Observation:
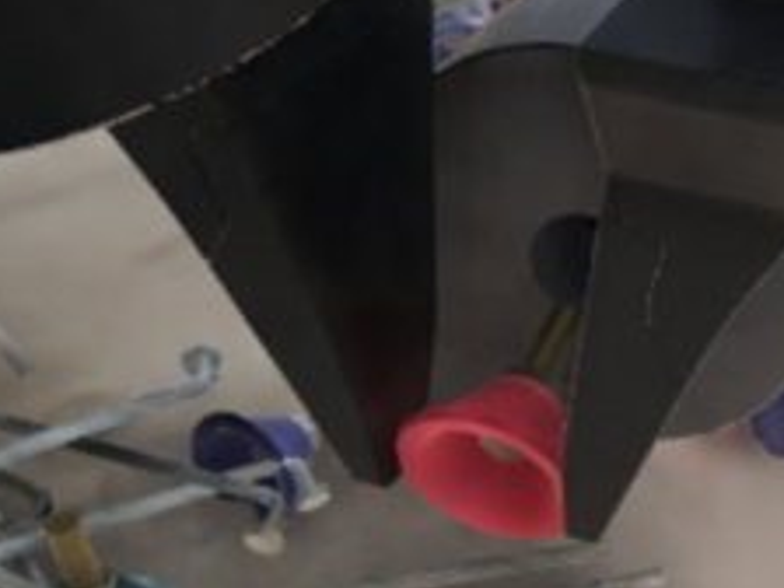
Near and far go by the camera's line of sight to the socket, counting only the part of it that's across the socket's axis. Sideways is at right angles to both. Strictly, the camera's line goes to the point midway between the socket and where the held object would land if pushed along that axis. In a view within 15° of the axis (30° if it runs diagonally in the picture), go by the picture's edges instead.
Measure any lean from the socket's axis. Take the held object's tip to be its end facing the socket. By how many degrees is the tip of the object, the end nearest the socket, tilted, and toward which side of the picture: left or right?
4° to the left
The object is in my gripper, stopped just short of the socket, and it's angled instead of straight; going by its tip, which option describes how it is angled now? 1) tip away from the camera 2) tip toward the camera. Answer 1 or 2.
2
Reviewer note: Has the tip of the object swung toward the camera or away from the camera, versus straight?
The tip has swung 6° toward the camera.
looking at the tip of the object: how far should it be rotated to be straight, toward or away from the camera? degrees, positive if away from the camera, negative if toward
+6°
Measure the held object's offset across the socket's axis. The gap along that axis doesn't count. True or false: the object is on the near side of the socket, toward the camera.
False
